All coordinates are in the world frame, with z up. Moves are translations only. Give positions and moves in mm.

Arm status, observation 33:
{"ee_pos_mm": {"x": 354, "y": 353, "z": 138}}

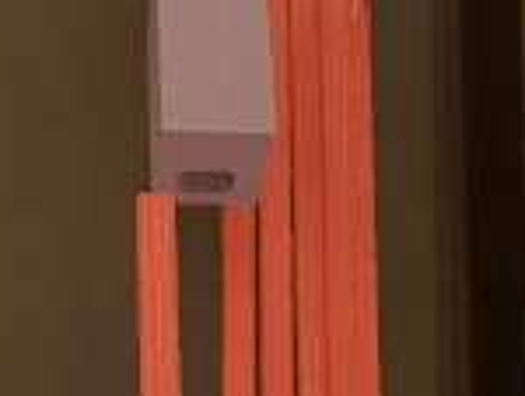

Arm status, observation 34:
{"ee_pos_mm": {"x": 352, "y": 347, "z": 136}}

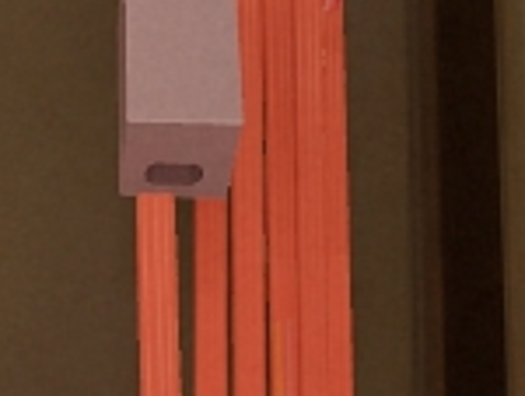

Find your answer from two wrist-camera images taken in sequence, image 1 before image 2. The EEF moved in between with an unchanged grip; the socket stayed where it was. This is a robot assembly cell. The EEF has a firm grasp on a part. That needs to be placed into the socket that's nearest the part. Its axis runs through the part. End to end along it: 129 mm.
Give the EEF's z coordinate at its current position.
136
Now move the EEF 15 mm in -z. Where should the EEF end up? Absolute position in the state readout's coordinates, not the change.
{"x": 352, "y": 347, "z": 121}
